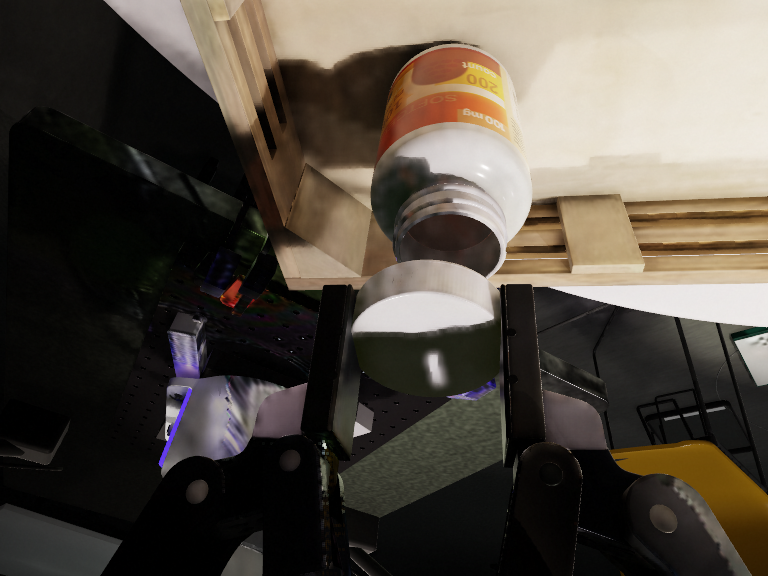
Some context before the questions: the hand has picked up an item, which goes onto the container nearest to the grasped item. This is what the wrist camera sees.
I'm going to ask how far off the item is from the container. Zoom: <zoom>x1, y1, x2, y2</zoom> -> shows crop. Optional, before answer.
<zoom>230, 90, 540, 400</zoom>
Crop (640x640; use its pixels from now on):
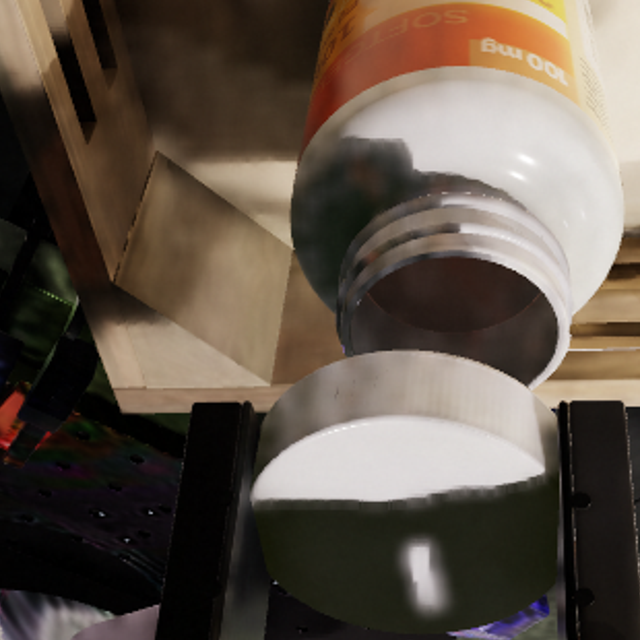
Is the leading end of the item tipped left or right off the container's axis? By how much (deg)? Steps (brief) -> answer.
Leading end at [411, 470]
10 mm back along its center line: [407, 530]
If it were straight, that would be at [409, 534]
The difference has a component of 1.5 px left
At about 8.34 px/mm, that's 1.5 / 8.34 = 0.2 mm
Its tail end leans asin(0.2 / 10) = 1° that way, so its leading end points right
=> right, 1°
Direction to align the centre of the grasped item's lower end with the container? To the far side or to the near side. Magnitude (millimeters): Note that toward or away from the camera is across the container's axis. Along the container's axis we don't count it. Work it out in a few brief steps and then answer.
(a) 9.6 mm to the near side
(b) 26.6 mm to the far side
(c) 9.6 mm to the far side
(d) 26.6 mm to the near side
Leading end at [411, 470], container at [454, 338]
Gap along the axis ≈ 34.3 mm
Pushed straight on, it lands at [418, 291]
Its miss has a component of 46.9 px to the near side
Scale that way ≈ 4.91 px/mm
Offset = 46.9 / 4.91 = 9.6 mm
=> c
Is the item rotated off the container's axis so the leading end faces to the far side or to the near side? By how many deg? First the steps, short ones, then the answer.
If it were straight, the item would be seen about 51° from end-on
It's seen about 46° from end-on
Its tail end leans 51 - 46 = 5° to the near side, so its leading end points to the far side
=> far side, 5°
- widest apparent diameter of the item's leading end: 317 px
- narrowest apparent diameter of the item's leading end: 219 px
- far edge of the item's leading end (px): [411, 569]
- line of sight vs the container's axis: 44°
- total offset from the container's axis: 11.0 mm
